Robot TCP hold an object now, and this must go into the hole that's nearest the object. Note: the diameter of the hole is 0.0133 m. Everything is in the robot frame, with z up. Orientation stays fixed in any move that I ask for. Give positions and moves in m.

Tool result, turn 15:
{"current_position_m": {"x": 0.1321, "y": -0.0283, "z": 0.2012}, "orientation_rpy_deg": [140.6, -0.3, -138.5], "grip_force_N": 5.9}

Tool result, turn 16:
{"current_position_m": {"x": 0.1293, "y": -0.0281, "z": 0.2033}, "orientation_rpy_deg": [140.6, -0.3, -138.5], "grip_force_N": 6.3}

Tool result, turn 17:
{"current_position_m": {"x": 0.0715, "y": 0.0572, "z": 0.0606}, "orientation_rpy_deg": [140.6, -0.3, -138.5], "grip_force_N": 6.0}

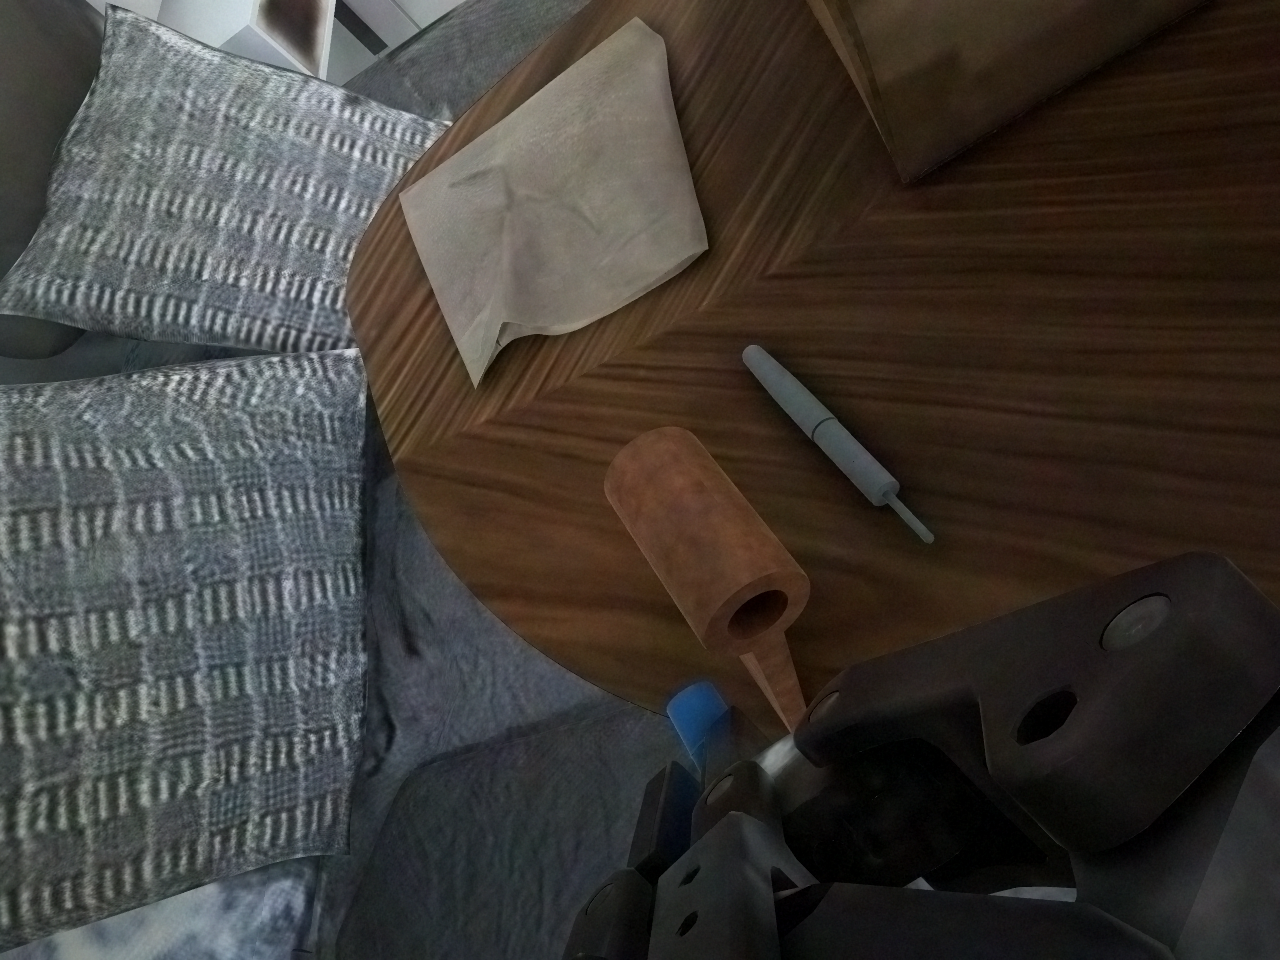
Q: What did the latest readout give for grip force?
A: 6.0 N
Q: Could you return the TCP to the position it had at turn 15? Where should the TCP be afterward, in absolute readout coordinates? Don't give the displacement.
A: {"x": 0.1321, "y": -0.0283, "z": 0.2012}
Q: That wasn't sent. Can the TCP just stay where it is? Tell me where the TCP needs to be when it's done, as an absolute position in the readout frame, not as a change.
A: {"x": 0.0715, "y": 0.0572, "z": 0.0606}
